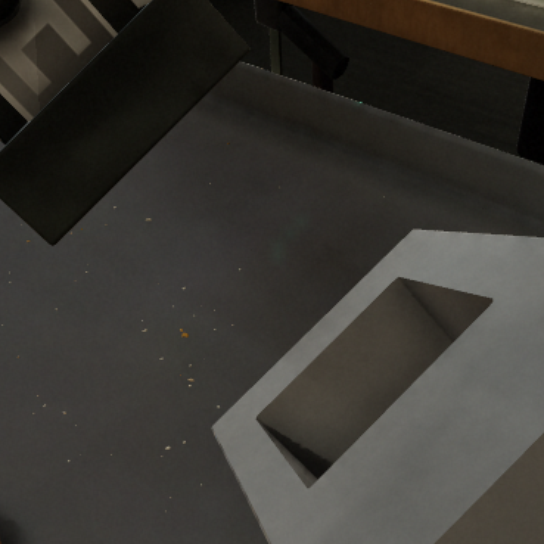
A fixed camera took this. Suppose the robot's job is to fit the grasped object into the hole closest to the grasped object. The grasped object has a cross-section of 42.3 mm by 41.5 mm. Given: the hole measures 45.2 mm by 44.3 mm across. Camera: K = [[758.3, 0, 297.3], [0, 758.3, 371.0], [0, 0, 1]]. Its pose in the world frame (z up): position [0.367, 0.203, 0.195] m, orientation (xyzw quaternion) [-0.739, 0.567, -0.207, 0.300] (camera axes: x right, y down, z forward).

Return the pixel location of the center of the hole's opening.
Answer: x=359, y=366
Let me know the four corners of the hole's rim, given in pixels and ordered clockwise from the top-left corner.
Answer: x=254, y=417, x=397, y=276, x=499, y=299, x=307, y=489
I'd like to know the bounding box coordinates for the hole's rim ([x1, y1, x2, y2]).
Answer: [254, 276, 499, 489]
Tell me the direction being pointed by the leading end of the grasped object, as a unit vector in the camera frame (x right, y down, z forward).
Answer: [0.67, 0.67, 0.33]
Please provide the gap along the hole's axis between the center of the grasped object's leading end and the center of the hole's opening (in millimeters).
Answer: 54.5
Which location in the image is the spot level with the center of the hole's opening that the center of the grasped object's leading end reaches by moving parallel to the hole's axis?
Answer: x=348, y=373
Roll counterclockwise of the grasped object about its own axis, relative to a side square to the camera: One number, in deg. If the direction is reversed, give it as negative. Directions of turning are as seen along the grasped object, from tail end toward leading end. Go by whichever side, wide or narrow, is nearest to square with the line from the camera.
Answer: 4.7
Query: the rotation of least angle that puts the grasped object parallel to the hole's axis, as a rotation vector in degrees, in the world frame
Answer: [0, 1, -1]
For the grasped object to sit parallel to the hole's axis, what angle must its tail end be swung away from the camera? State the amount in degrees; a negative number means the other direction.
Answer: 0.8
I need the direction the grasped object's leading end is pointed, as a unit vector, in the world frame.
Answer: [-0.08, -0.69, -0.72]
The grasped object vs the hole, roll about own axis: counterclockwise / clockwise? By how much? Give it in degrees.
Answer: 0.2° clockwise
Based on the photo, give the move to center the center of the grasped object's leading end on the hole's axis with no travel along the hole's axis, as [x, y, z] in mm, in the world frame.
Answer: [0.3, -2.2, 2.0]
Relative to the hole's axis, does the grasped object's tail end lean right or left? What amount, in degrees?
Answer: 1.2° left
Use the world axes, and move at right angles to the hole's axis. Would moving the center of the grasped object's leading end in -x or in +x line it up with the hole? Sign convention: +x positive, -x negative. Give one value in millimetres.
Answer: 0.3
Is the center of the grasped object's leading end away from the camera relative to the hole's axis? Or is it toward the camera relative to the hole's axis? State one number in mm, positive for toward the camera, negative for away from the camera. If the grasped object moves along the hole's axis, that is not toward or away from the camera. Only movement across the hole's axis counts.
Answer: -1.7
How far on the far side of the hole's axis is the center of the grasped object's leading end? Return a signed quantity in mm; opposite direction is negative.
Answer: 1.7
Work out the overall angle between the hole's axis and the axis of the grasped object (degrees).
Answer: 1.5
